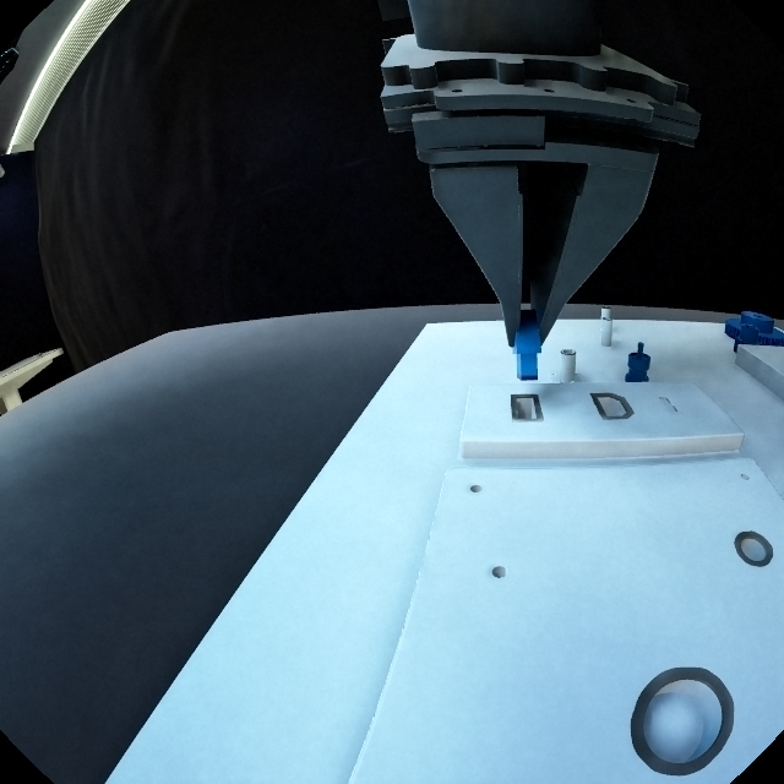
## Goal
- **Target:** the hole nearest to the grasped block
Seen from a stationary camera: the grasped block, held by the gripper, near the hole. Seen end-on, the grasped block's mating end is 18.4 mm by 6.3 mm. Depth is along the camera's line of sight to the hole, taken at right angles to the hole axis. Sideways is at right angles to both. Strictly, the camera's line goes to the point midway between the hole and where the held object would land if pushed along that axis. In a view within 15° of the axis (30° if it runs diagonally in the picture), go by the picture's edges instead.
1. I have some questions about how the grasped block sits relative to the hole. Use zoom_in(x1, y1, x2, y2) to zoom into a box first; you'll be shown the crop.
zoom_in(450, 290, 610, 450)
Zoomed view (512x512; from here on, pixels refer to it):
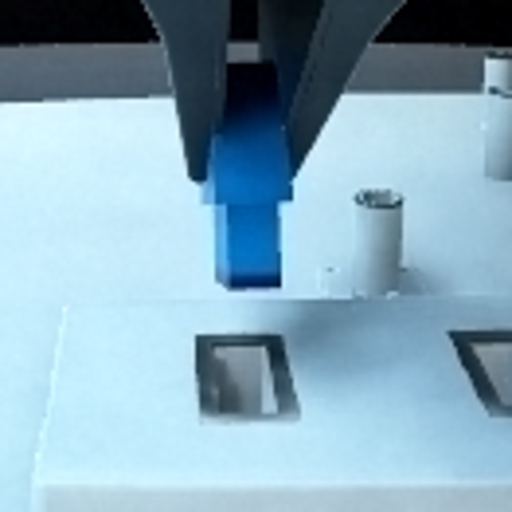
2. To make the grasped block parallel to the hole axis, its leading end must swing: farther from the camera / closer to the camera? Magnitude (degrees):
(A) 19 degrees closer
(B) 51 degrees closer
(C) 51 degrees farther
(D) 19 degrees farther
D
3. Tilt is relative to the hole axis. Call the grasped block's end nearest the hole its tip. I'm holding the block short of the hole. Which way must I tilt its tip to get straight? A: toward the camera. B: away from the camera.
B
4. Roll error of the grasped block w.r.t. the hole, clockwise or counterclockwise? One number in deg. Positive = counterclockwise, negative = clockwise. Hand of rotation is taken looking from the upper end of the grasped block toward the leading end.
3
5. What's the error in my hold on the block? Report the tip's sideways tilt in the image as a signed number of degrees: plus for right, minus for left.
2°
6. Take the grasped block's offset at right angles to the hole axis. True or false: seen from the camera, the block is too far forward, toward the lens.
False
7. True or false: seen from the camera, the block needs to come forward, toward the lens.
True
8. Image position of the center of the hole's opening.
(243, 374)
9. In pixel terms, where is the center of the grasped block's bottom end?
(246, 284)
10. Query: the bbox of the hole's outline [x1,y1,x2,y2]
[211, 341, 279, 412]
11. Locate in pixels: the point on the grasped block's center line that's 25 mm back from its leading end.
(238, 80)
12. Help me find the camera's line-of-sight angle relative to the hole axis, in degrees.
63 degrees
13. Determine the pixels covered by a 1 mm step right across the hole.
7.8
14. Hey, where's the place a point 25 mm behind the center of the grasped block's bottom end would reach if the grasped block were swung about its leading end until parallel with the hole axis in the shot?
(244, 84)
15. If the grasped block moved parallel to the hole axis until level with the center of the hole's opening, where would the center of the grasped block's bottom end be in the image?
(244, 367)
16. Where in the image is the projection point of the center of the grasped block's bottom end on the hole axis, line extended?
(245, 291)
